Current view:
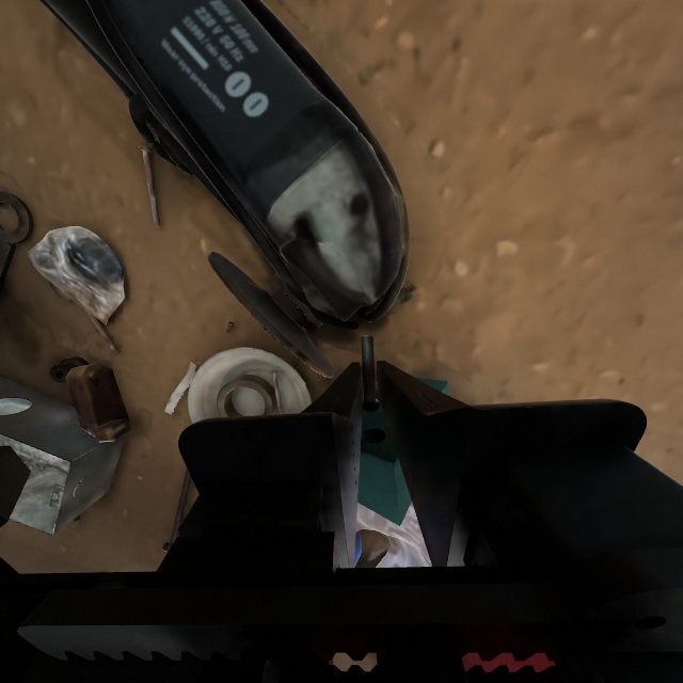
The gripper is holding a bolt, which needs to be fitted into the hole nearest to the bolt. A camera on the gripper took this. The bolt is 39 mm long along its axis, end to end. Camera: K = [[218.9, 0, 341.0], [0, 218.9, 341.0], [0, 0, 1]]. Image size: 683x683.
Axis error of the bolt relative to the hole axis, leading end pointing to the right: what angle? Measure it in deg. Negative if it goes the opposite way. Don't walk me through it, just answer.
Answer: -4

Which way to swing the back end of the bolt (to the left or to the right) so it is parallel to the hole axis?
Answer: left

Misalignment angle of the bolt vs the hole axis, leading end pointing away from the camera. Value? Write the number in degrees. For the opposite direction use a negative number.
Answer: 1

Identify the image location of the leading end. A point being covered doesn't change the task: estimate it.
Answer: (370, 409)

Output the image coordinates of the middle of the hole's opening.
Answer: (373, 435)

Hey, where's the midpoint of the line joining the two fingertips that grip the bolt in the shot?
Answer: (366, 371)

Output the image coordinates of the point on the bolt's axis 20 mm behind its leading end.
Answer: (368, 373)

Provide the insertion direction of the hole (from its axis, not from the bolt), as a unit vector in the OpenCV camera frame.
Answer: [0.13, 0.97, 0.18]

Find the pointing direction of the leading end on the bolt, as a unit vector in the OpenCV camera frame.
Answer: [0.06, 0.98, 0.20]

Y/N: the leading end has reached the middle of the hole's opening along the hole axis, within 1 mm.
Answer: no

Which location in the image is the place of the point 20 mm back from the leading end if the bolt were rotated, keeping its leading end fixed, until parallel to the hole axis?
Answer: (366, 373)

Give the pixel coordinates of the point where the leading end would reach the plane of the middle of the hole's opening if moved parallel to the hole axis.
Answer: (373, 434)
